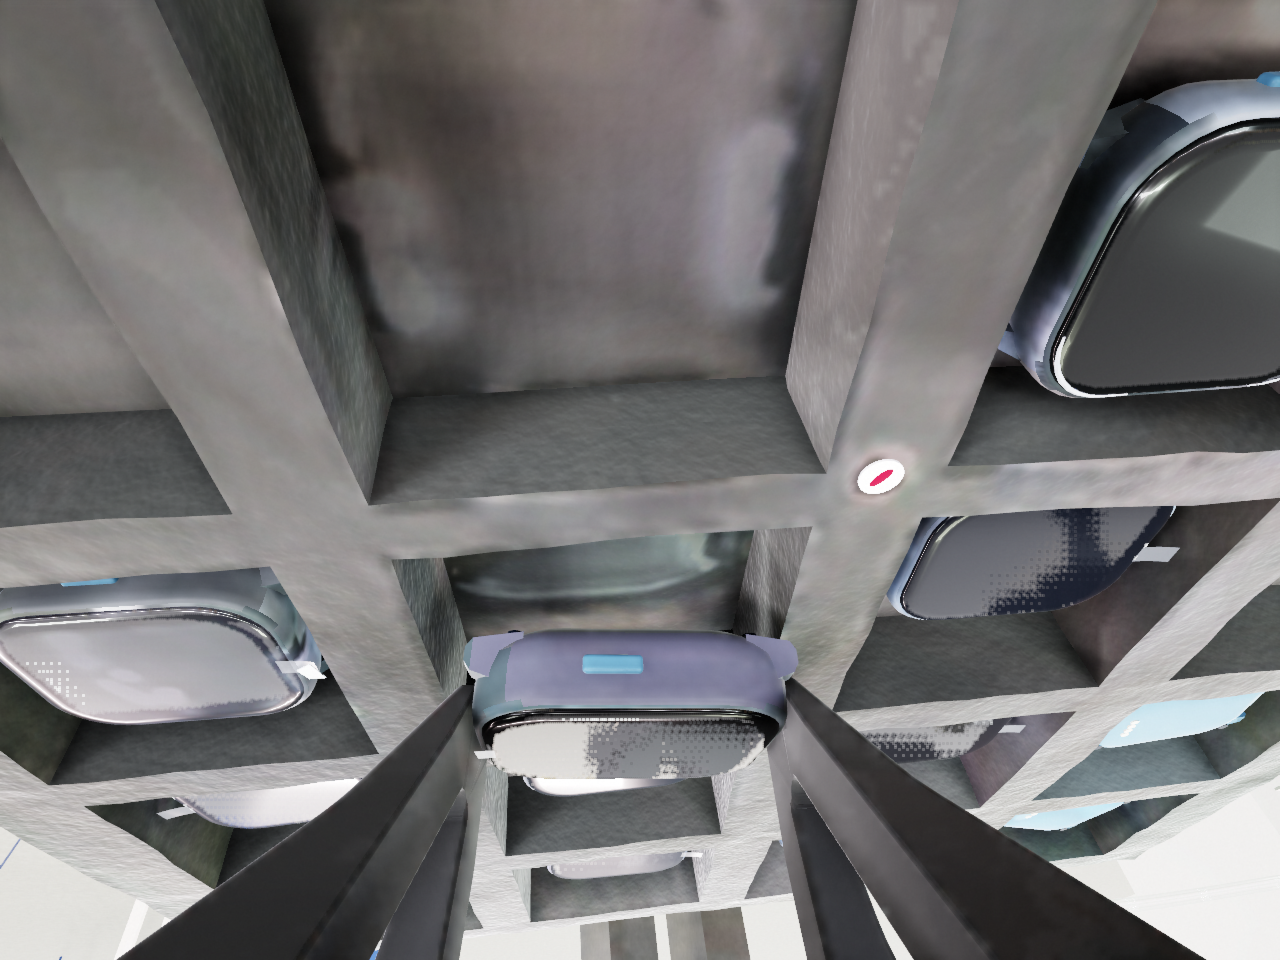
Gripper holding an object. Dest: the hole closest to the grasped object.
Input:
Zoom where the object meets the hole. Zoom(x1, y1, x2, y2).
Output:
zoom(120, 180, 900, 960)
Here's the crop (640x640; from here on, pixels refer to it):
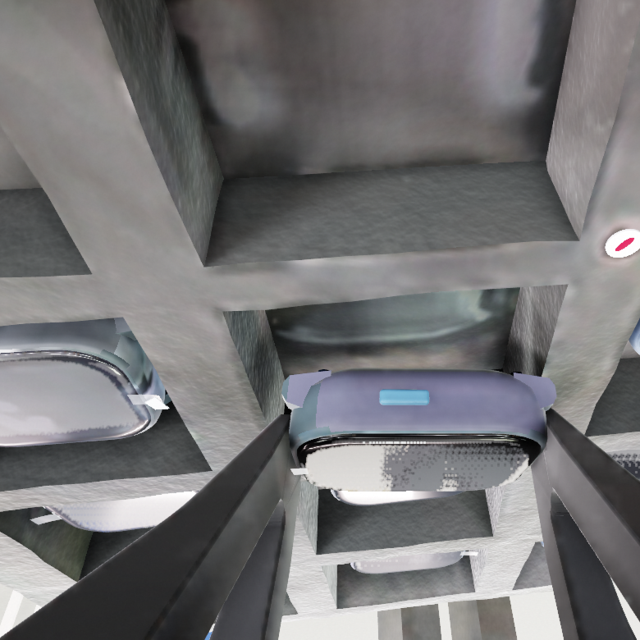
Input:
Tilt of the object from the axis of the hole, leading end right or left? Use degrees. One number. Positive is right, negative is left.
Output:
5
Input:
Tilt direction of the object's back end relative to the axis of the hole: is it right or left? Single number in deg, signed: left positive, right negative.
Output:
5
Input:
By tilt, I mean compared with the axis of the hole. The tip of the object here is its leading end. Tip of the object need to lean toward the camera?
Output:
No
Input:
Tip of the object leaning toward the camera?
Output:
Yes
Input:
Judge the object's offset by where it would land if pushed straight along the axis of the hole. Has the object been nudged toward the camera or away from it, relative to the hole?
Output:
Toward it
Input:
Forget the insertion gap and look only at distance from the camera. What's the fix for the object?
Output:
Move it away from the camera.
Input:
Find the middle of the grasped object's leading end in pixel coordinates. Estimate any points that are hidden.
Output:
(415, 395)
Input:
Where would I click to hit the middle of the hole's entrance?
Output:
(401, 388)
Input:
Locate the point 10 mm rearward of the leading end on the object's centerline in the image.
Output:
(416, 446)
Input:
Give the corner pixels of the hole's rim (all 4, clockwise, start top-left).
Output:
(218, 305), (570, 282), (520, 442), (278, 464)
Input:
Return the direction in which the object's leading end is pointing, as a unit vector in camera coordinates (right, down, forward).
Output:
[-0.03, -0.81, 0.59]
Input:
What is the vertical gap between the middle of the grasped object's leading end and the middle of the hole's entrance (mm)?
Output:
2.7
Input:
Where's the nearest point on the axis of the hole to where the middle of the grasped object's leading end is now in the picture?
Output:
(402, 400)
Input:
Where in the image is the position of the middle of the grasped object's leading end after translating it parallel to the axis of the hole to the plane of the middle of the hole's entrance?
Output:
(414, 383)
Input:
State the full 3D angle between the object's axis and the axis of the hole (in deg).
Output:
10
